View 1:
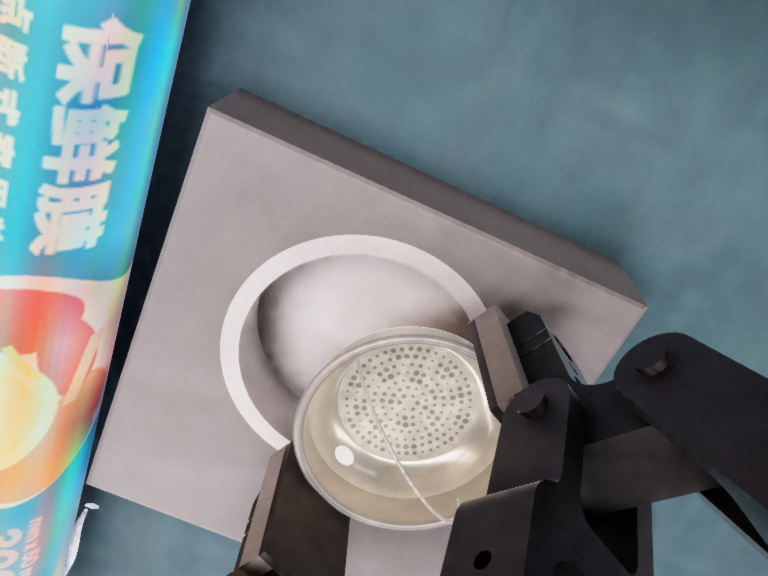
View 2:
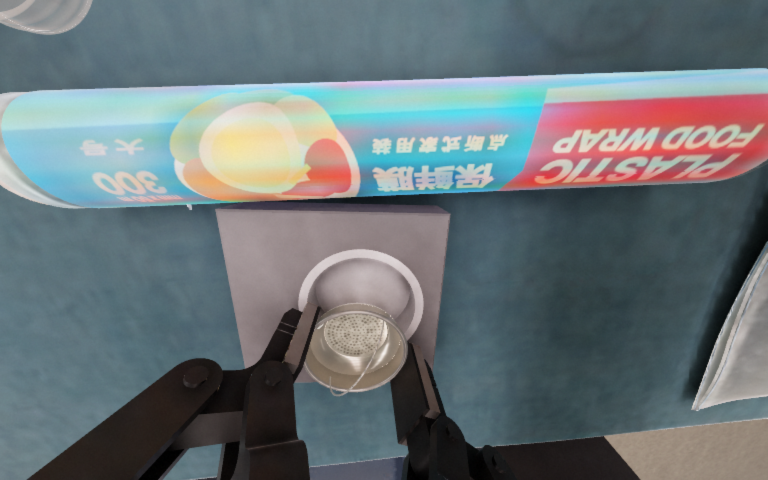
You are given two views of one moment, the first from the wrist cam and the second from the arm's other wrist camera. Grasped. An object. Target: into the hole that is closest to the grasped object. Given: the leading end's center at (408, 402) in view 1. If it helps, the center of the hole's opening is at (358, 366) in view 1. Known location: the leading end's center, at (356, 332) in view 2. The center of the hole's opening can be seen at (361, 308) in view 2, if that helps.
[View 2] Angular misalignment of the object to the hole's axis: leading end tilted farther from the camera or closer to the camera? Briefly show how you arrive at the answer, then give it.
Leading end at (356, 332)
30 mm back along its center line: (354, 383)
If it were straight, that would be at (350, 380)
The difference has a component of 2.6 px farther from the camera
At about 1.84 px/mm, that's 2.6 / 1.84 = 1.4 mm
Its tail end leans asin(1.4 / 30) = 3° that way, so its leading end points closer to the camera
So: Closer
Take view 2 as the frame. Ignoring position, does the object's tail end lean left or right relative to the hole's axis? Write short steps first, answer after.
Leading end at (356, 332)
30 mm back along its center line: (354, 383)
If it were straight, that would be at (350, 380)
The difference has a component of 4.0 px right
At about 2.38 px/mm, that's 4.0 / 2.38 = 1.7 mm
Its tail end leans asin(1.7 / 30) = 3° that way, so its leading end points left
So: Right
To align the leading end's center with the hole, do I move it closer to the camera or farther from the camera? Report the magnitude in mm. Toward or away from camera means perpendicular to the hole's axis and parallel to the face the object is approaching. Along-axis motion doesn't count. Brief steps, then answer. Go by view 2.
View 2: leading end at (356, 332), hole at (361, 308)
View 1: leading end at (408, 402), hole at (358, 366)
Let g be the gap along the axis, d the offset away from view 2's camera, and s the offset to the right in view 2
s ≈ -1.4 mm
In view 2 it looks 13.0 mm out along the axis: 0.55 g + 0.83 d + 0.01 s = 13.0
In view 1 it looks 13.4 mm across the axis (right is positive): 0.94 d + 0.33 s = 13.4
Solving: g = 1.4 mm, d = 14.7 mm
So: 14.7 mm closer
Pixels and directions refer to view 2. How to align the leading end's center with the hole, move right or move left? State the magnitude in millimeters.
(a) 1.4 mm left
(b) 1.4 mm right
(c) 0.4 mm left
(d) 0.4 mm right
b
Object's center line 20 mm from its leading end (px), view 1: (412, 454)
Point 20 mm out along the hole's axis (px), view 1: (348, 416)
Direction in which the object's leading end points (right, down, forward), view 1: [0.00, -0.40, 0.92]
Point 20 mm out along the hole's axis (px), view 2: (359, 333)
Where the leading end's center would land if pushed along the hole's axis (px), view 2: (356, 330)
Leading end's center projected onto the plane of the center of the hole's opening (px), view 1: (409, 398)
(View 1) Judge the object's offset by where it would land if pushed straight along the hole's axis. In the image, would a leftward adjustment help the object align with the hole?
Yes
